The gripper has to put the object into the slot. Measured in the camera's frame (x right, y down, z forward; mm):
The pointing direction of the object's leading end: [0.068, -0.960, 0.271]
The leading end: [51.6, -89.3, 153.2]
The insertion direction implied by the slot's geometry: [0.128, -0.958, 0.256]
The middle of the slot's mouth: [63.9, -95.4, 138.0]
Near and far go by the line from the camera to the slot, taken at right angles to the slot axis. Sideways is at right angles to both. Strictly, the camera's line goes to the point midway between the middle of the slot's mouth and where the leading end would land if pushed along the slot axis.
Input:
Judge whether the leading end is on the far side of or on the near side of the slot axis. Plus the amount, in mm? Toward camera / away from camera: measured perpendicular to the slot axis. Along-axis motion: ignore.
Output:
11.4 mm to the far side
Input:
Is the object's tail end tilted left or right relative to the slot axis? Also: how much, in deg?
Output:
4° right
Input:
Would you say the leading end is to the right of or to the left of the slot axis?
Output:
left
